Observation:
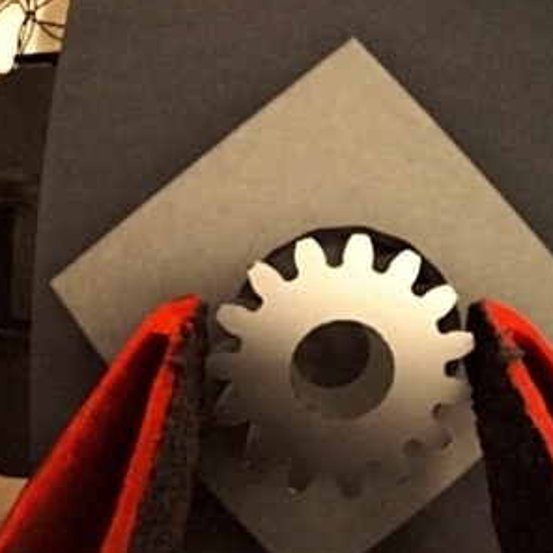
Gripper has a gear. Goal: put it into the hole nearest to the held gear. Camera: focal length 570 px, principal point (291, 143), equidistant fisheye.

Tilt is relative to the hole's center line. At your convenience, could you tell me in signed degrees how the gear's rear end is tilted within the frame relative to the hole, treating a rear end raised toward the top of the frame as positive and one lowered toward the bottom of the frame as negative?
-2°

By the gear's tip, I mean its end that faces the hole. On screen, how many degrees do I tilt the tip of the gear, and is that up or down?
2°, down

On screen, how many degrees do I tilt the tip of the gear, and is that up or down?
2°, down

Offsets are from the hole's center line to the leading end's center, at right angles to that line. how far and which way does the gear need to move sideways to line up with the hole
3.2 mm right

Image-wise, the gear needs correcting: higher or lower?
Higher

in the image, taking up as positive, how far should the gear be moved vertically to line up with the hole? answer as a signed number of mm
+1.4 mm
